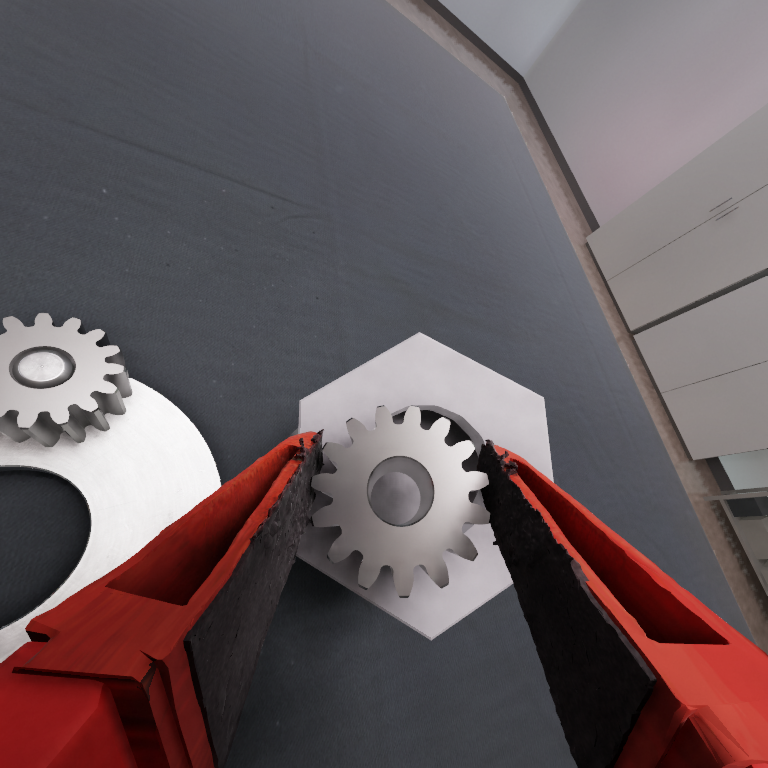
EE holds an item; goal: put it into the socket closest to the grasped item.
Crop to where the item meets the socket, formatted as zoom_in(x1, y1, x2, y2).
zoom_in(120, 250, 510, 640)
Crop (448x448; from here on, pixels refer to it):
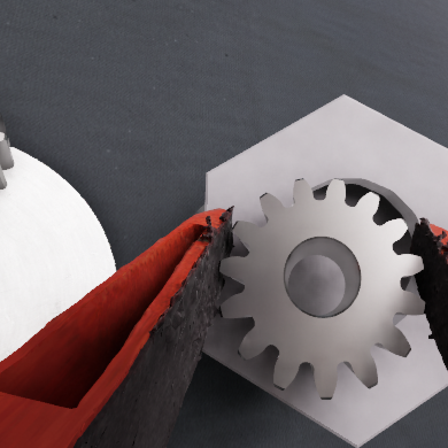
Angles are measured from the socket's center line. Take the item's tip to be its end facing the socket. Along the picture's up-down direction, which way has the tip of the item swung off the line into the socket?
Downward
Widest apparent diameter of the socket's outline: 162 px
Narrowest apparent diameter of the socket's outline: 154 px
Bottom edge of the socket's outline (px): x=352, y=340
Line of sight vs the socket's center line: 8°
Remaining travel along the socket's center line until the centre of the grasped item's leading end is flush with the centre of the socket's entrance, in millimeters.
Can't tell exactly when looking along the axis: roughly 5 to 17 mm. A look from the side would help.
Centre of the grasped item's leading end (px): x=316, y=284
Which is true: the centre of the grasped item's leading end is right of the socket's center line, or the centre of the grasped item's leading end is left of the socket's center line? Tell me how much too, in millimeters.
Left, 10.0 mm
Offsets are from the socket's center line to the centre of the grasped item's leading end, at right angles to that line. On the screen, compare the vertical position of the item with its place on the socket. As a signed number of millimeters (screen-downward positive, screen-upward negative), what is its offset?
+7.0 mm
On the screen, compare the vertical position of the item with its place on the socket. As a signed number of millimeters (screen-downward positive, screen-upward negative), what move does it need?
-7.0 mm
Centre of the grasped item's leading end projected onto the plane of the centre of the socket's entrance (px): x=315, y=280
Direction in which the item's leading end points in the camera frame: [-0.01, 0.40, 0.92]
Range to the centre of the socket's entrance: 11.1 cm
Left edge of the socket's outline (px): x=271, y=255
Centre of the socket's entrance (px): x=350, y=255
